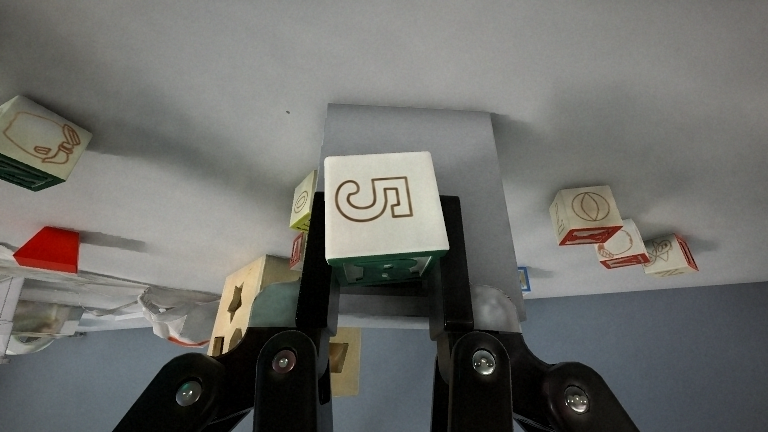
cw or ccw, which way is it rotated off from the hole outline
ccw
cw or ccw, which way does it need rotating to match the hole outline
cw
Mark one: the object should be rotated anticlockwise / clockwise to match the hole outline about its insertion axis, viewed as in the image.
clockwise
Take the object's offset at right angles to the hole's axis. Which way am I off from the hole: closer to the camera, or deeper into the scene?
Closer to the camera.
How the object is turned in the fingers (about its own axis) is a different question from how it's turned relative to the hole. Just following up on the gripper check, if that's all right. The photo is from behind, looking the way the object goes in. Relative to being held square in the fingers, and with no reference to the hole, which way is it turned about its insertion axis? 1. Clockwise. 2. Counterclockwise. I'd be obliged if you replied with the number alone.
2
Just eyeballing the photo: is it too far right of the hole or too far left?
It's too far left.
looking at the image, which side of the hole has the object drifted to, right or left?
left
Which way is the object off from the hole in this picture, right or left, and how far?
Left, 1.9 mm
